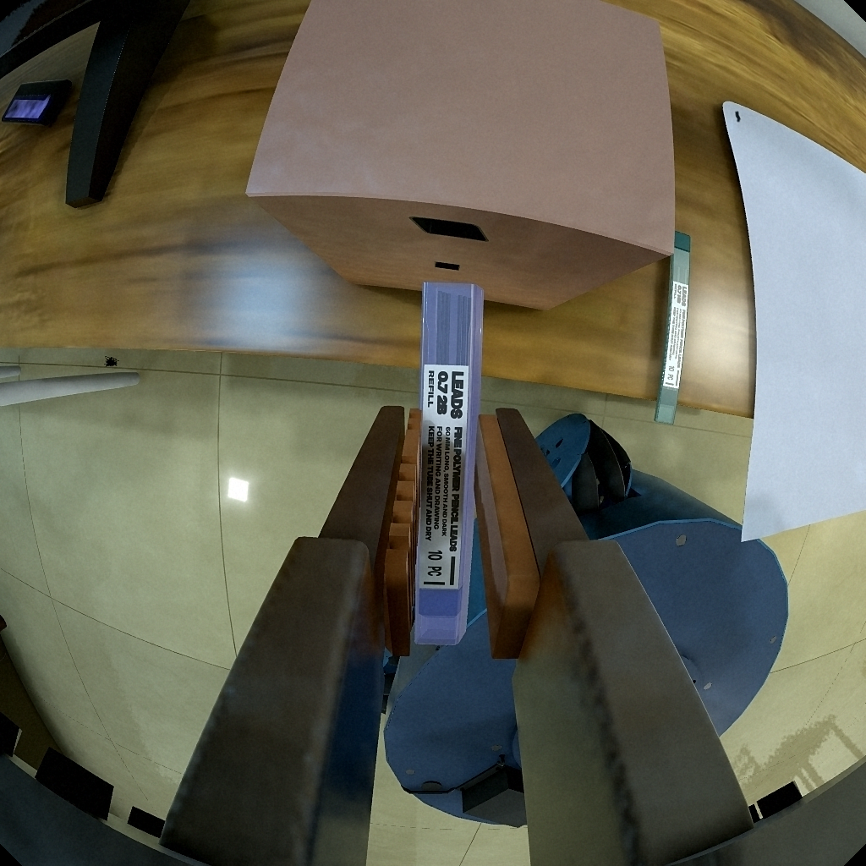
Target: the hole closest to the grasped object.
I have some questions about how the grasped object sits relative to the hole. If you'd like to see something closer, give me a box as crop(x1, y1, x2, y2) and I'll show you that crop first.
crop(210, 130, 610, 530)
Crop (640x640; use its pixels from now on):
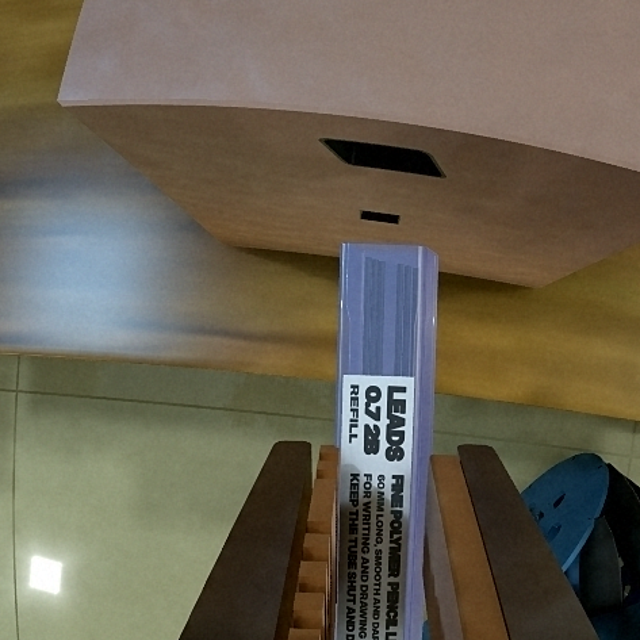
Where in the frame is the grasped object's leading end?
(391, 247)
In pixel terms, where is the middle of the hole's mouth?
(385, 158)
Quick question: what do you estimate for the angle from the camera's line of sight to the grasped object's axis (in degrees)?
78.5°
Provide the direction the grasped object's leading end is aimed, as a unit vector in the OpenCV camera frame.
[0.03, -0.99, -0.16]
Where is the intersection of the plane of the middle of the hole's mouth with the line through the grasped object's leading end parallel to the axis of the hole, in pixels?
(403, 154)
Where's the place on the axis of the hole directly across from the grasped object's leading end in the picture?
(372, 249)
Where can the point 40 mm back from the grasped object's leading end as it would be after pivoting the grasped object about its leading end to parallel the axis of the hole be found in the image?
(341, 606)
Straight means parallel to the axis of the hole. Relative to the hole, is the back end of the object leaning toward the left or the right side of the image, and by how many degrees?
Toward the right side, 6.1 degrees
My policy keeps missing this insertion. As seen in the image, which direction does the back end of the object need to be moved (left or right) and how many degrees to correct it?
Left, 6.1 degrees
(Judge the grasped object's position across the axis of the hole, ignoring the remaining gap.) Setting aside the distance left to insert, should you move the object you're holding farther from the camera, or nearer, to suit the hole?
Farther
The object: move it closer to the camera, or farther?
Farther
